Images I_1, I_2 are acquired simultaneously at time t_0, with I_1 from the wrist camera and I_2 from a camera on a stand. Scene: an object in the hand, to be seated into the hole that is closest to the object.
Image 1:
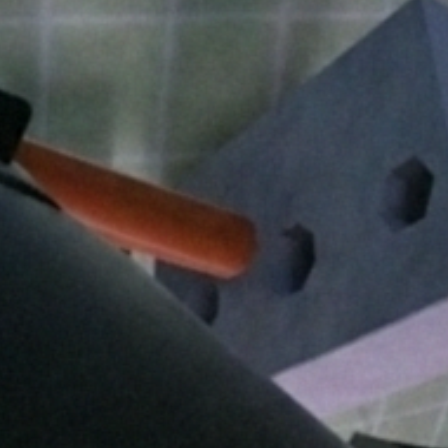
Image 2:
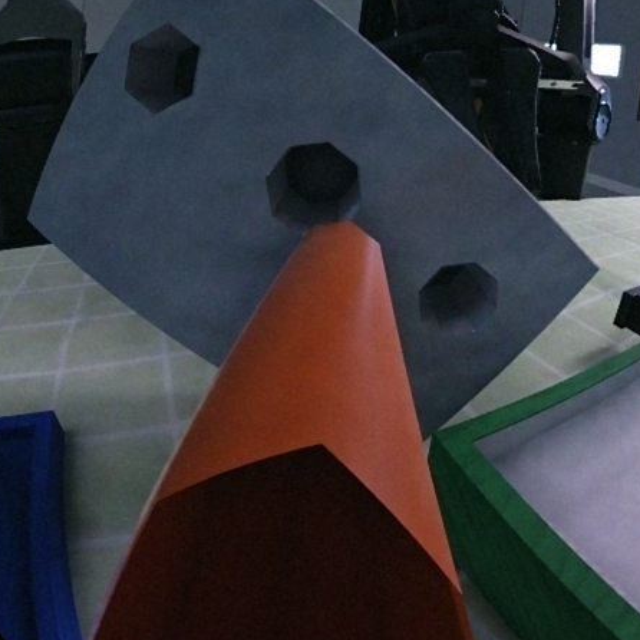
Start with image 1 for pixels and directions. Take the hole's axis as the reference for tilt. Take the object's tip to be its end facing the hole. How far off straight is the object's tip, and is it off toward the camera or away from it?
8.6°, away from the camera
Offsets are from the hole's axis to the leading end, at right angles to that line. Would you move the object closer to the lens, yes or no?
Yes
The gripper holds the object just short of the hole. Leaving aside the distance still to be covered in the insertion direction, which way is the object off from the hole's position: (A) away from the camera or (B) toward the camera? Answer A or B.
A
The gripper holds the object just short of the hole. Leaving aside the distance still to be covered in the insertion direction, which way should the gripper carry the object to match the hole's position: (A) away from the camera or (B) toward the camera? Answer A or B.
B
